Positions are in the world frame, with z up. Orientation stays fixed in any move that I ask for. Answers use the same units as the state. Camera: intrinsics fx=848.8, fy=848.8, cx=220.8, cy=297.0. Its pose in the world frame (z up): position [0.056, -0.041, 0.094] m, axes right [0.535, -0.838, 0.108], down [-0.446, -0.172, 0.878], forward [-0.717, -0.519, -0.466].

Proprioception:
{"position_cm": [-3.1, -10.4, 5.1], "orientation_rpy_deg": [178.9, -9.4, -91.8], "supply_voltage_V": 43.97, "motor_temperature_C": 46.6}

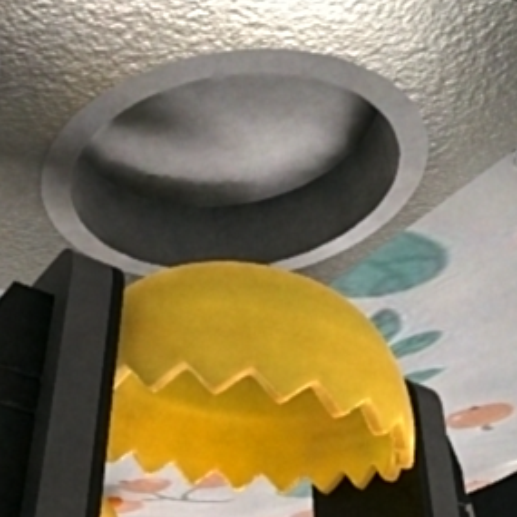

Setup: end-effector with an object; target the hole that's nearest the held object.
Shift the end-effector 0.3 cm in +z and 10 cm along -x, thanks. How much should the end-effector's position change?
[-10.0, 0.0, 0.3]
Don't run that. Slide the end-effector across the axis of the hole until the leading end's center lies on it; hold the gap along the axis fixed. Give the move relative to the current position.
[0.5, 0.3, 0.0]
